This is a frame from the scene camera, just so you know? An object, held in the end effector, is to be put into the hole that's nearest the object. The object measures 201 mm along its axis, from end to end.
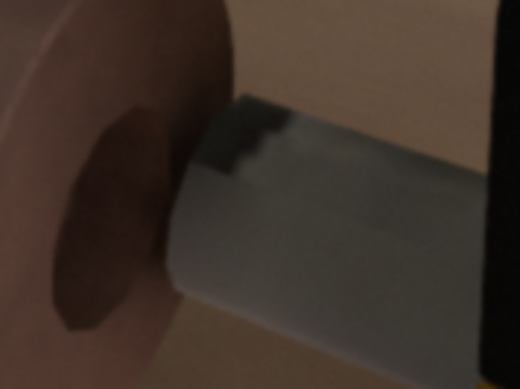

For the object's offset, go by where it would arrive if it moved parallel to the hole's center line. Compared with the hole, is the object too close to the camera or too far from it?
Too far
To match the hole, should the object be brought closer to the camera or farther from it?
Closer
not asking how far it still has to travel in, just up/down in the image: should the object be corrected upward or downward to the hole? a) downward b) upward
a
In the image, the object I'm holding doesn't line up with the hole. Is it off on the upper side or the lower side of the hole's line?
upper
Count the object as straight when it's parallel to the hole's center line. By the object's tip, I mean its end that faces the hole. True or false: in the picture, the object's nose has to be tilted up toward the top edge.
False
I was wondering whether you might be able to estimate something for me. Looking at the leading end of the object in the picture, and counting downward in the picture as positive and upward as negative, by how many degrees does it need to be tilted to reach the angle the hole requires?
+3°
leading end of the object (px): [217, 193]
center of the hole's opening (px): [114, 221]
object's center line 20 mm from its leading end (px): [360, 248]
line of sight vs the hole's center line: 66°
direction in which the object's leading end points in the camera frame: [-0.84, -0.37, 0.39]
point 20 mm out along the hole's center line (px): [271, 274]
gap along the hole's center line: 4.1 mm
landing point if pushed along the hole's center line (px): [189, 184]
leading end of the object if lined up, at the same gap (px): [145, 231]
